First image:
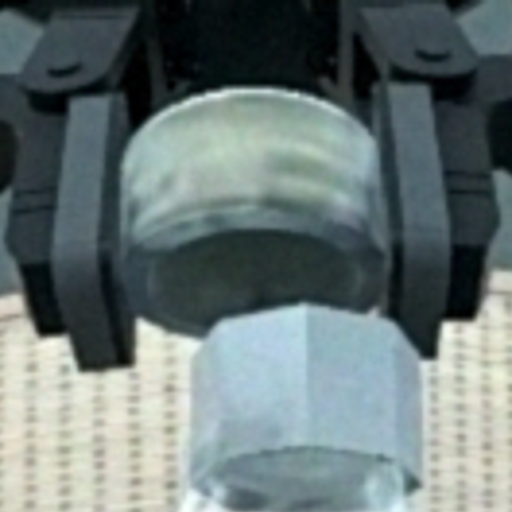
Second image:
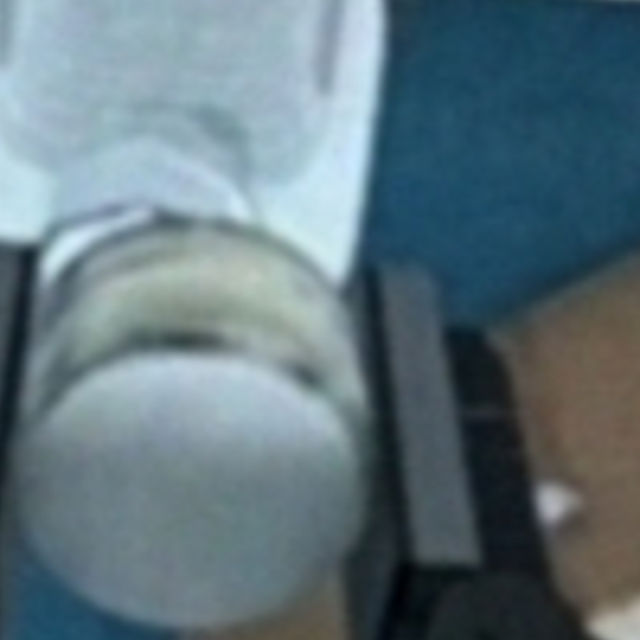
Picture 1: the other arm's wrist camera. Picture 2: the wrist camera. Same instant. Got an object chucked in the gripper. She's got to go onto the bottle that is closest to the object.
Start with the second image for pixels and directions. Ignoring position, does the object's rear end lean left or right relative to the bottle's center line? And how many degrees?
Right, 1 degree
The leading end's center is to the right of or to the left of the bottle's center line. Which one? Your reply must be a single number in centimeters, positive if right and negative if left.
+0.6
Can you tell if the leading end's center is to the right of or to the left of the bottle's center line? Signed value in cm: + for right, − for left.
+0.6
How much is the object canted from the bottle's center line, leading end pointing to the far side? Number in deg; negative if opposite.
-3
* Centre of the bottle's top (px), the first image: [305, 354]
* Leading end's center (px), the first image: [254, 283]
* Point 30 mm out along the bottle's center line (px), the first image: [301, 162]
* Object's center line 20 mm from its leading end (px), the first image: [251, 165]
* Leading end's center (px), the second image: [190, 363]
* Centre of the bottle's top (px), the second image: [133, 315]
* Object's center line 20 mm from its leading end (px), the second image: [192, 482]
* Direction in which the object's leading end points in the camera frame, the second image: [0.03, -0.42, 0.91]
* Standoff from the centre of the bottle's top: 1.0 cm
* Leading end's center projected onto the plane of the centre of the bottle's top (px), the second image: [190, 316]
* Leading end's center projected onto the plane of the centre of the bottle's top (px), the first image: [255, 353]
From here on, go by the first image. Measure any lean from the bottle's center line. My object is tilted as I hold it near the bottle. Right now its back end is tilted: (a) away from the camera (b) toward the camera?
a
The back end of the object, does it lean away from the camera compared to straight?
Yes
